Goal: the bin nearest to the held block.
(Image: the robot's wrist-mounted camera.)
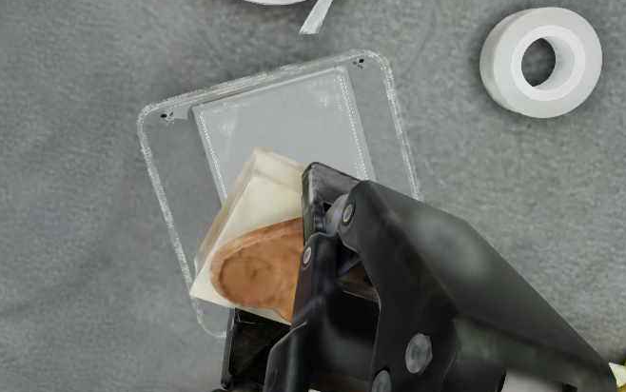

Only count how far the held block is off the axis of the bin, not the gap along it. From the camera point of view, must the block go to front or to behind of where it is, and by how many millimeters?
To front, 1.1 mm

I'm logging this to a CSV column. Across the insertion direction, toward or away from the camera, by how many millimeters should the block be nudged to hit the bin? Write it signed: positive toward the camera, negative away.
1.1

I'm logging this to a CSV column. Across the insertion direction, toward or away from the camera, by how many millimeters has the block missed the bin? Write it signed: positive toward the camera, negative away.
-1.1

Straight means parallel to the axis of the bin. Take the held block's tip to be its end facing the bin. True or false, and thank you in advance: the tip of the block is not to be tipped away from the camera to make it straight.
False

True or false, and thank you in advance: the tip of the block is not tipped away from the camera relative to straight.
True
